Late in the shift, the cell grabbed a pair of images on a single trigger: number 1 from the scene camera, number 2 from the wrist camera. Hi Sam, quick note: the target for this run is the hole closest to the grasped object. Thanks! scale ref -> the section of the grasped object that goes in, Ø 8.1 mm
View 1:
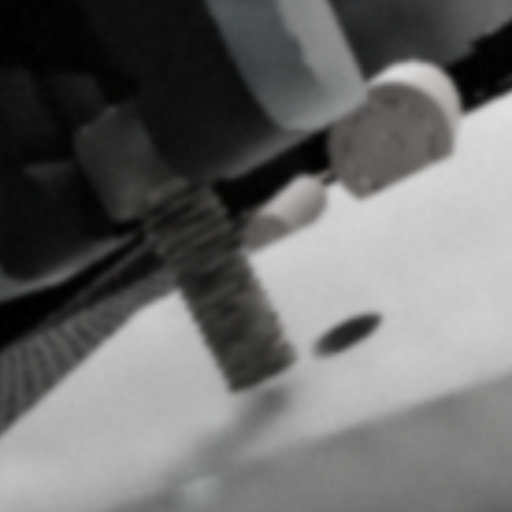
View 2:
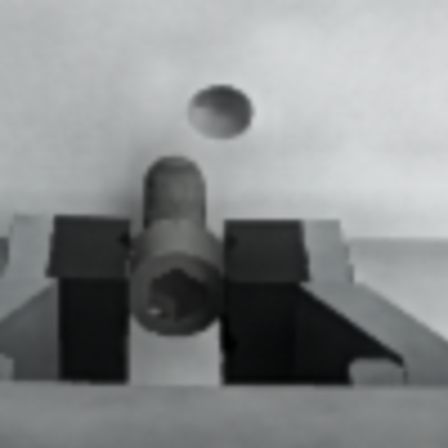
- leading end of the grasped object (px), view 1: (265, 374)
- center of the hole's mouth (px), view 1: (343, 334)
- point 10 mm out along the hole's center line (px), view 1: (300, 255)
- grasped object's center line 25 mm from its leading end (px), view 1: (147, 148)
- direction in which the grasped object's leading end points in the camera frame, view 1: [0.46, 0.88, 0.12]
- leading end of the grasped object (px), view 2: (174, 181)
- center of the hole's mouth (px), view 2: (219, 114)
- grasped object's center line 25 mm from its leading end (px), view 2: (176, 281)
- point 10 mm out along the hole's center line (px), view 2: (223, 159)
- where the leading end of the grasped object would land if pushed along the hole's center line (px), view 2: (174, 171)
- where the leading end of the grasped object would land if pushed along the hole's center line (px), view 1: (276, 394)
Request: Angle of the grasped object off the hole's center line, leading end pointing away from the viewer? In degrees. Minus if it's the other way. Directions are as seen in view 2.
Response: +9
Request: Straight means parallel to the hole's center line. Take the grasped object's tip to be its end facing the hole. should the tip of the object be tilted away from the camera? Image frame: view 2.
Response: no
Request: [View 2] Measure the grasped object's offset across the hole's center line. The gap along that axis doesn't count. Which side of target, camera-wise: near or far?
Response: Far.
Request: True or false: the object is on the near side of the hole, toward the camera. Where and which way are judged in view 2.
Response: False
